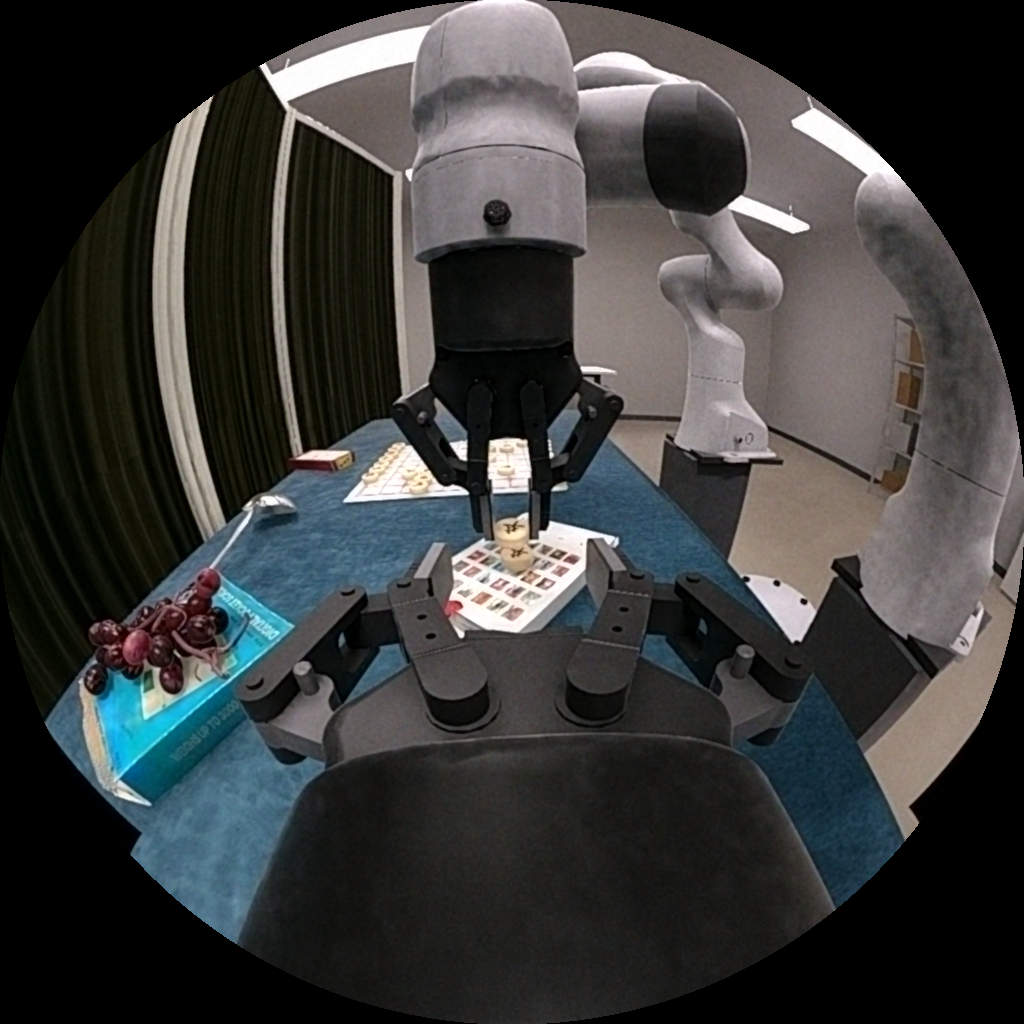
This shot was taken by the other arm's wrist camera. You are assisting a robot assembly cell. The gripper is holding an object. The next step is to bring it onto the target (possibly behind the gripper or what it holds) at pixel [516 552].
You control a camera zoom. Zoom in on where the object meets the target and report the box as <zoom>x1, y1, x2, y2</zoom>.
<zoom>440, 500, 550, 610</zoom>
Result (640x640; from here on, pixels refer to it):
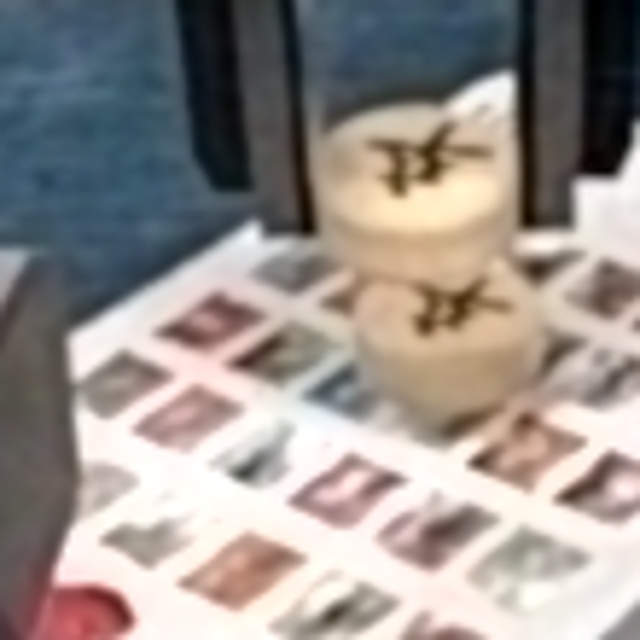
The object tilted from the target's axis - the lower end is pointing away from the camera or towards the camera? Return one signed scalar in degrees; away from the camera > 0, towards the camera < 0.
5
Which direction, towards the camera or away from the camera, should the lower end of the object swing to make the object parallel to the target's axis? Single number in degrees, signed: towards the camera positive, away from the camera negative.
5
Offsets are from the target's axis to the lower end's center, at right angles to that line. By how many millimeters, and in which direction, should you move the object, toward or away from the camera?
16.7 mm away from the camera
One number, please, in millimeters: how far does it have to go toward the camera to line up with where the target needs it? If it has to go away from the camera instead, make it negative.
-16.7 mm
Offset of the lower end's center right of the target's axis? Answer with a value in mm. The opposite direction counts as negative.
-3.2
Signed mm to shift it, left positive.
-3.2 mm
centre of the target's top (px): (447, 304)
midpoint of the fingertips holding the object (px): (415, 144)
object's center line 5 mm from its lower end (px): (417, 193)
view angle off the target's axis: 57°
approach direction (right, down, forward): [0.03, 0.90, 0.44]
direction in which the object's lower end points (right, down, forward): [0.03, 0.86, 0.51]
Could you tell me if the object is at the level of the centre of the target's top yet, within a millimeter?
no
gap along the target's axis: 21.7 mm
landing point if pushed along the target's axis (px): (424, 377)
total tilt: 5°
